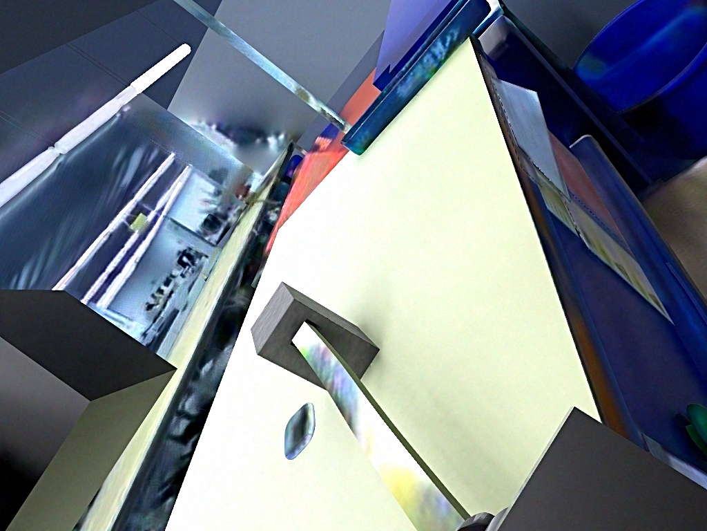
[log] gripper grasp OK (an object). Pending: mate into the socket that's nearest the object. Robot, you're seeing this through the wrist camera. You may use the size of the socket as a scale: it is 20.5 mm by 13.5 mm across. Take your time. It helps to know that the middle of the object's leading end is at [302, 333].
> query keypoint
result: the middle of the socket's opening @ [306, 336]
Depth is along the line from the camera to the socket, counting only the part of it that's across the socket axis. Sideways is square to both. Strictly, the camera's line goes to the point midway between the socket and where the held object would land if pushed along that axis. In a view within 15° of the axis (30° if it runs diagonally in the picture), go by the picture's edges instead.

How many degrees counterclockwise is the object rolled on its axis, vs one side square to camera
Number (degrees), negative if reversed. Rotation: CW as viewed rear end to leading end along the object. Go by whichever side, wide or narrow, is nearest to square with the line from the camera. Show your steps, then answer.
Across its leading end, its midline runs from [296, 342] to [309, 324]
Square to the camera, that would run from [293, 341] to [311, 326]
So it's rolled about 18° counterclockwise
Answer: 18
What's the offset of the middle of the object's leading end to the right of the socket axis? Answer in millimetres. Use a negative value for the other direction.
-1.3
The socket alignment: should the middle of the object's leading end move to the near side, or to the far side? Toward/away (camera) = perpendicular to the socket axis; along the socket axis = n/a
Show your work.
Leading end at [302, 333], socket at [306, 336]
Gap along the axis ≈ 7.3 mm
Pushed straight in, it lands at [300, 329]
Its miss has a component of 8.3 px to the near side
Scale that way ≈ 1.37 px/mm
Offset = 8.3 / 1.37 = 6.1 mm
Answer: Far side
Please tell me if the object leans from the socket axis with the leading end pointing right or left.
Left
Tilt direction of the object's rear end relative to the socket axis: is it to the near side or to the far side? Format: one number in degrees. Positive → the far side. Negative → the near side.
6
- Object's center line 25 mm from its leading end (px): [315, 348]
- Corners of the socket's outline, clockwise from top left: [306, 318], [322, 328], [306, 353], [290, 344]
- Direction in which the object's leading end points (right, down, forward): [-0.41, -0.24, 0.88]
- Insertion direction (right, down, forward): [-0.30, -0.18, 0.94]
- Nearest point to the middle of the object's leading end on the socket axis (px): [308, 339]
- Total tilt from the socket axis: 8°
